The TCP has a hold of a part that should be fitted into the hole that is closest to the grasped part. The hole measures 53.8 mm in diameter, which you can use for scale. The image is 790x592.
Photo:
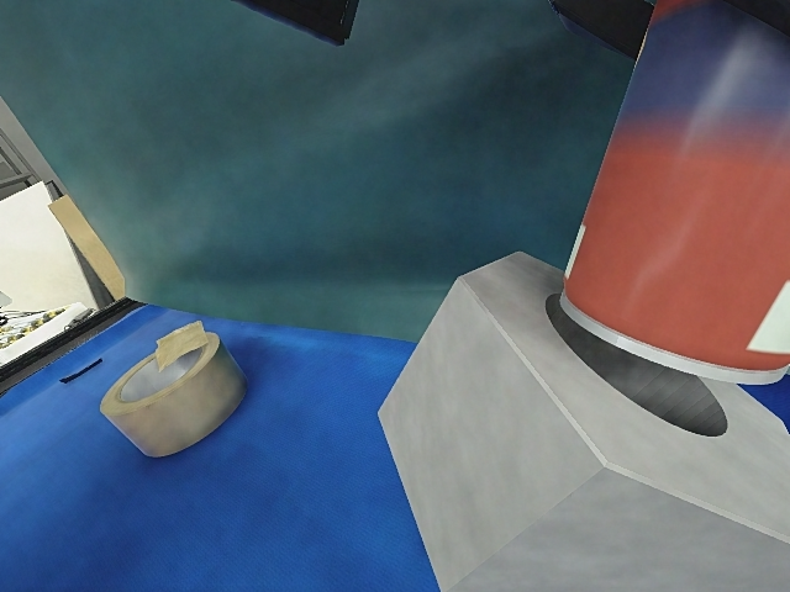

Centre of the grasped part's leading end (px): [657, 326]
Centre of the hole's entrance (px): [629, 352]
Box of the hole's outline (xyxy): [545, 293, 727, 436]
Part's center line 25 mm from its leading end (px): [699, 236]
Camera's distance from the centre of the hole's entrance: 12.5 cm
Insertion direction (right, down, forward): [-0.38, 0.77, 0.51]
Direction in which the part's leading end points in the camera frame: [-0.14, 0.91, 0.39]
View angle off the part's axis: 73°
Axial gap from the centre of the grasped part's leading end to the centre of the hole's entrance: 10 mm
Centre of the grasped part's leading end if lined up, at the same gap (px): [656, 325]
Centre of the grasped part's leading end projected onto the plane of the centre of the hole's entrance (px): [629, 353]
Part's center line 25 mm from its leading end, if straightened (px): [736, 249]
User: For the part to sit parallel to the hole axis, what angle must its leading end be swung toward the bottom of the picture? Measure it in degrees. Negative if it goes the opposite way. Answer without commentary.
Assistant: -17
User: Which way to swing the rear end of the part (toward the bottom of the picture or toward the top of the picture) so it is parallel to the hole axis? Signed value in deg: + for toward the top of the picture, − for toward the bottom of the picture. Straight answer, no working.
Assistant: -17
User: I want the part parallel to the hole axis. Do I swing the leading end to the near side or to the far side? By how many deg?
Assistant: 4° to the near side
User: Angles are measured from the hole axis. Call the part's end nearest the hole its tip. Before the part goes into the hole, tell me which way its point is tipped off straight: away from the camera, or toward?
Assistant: Away
